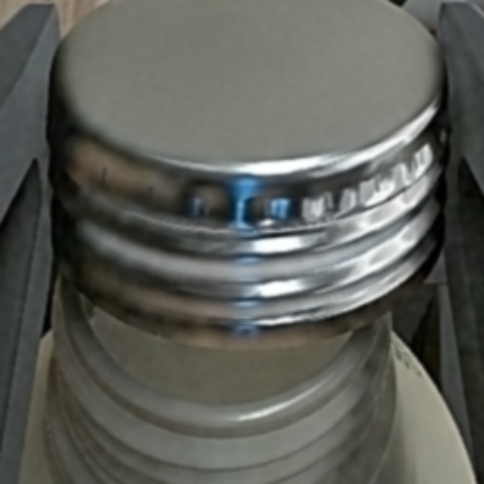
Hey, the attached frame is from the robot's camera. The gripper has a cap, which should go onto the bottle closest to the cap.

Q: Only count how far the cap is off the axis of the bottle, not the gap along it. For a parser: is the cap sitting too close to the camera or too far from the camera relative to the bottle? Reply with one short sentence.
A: It is too far from the camera.
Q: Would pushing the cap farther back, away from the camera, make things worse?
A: Yes
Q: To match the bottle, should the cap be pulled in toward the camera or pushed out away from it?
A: Pulled in
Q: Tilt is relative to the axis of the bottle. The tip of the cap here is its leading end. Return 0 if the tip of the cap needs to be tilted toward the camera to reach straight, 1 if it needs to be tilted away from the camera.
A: 1
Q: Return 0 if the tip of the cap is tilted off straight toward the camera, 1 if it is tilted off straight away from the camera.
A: 0
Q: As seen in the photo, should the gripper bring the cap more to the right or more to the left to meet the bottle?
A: It should bring it more to the left.
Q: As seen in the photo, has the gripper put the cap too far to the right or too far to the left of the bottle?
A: It has put it too far to the right.
